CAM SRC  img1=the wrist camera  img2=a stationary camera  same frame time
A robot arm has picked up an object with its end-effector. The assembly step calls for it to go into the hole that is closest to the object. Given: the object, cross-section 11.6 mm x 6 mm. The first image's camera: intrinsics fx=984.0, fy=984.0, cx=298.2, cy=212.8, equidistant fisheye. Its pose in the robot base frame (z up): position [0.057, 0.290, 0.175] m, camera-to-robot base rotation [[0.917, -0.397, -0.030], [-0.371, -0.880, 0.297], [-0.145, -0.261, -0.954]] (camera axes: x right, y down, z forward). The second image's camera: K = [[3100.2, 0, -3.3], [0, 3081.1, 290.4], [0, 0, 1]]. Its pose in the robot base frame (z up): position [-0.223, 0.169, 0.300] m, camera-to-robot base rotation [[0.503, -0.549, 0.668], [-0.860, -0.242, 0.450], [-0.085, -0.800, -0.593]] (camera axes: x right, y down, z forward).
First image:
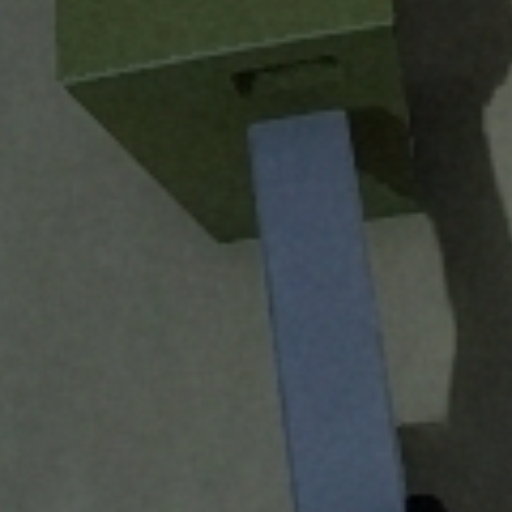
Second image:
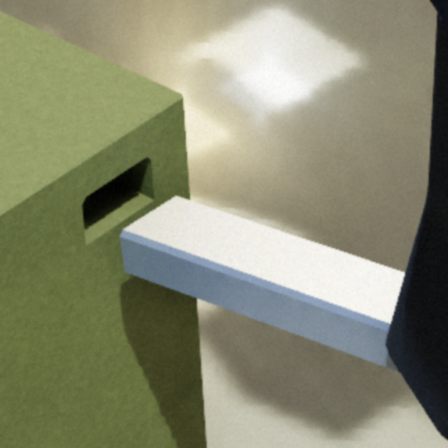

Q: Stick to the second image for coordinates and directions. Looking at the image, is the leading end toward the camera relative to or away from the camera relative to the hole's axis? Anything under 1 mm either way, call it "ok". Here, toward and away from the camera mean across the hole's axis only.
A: away

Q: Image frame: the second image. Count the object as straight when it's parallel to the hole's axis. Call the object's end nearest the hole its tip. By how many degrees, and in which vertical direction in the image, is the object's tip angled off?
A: 6° down

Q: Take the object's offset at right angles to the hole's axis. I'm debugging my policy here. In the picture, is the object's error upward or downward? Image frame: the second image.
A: Downward

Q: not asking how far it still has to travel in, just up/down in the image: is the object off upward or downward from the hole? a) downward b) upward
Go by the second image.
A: a

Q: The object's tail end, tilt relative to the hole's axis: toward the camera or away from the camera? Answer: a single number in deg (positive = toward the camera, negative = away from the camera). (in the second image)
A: 4

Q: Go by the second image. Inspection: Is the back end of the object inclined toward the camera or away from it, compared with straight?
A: The back end is inclined 4° toward the camera.

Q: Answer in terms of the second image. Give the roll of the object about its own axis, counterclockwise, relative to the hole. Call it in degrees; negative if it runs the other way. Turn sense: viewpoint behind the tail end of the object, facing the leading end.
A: -3

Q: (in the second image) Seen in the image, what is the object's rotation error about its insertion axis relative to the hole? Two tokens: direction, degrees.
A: clockwise 3
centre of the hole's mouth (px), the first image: (287, 76)
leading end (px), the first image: (298, 128)
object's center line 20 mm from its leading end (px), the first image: (321, 287)
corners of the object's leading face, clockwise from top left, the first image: (246, 125), (344, 108), (348, 131), (254, 147)
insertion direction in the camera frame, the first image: [-0.12, -0.95, 0.28]
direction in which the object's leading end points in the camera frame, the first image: [-0.12, -0.91, 0.39]
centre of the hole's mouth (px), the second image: (118, 199)
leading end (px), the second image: (152, 232)
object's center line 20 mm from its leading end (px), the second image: (270, 273)
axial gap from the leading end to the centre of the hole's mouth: 5.6 mm
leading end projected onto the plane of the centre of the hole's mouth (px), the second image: (120, 216)
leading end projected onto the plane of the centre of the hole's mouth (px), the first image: (293, 85)
